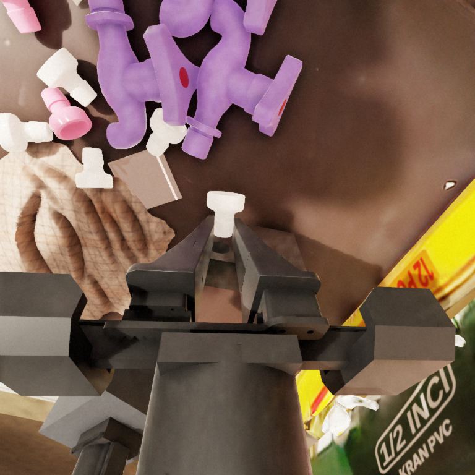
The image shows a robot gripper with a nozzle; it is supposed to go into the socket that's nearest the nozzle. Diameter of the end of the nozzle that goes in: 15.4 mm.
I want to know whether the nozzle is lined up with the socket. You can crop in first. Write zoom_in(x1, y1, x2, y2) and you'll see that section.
zoom_in(160, 180, 260, 280)
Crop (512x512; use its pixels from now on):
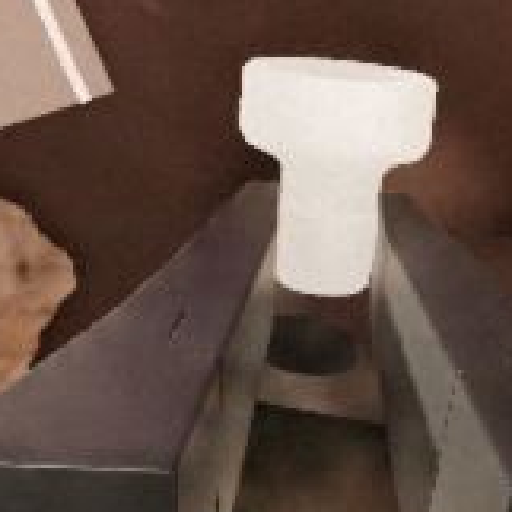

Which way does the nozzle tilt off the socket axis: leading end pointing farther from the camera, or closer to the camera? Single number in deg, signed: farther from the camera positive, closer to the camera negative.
-10

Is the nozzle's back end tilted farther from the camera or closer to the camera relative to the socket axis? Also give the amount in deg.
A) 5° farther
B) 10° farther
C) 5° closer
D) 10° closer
B

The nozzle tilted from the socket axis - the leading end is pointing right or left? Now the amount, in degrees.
right, 5°

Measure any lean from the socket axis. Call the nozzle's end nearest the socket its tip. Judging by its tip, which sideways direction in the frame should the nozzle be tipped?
Left
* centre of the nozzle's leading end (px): (321, 283)
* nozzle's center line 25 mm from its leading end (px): (338, 96)
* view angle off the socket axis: 62°
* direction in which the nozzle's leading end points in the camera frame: [-0.10, 0.96, 0.27]
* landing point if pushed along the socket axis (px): (310, 344)
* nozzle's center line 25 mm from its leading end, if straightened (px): (353, 106)
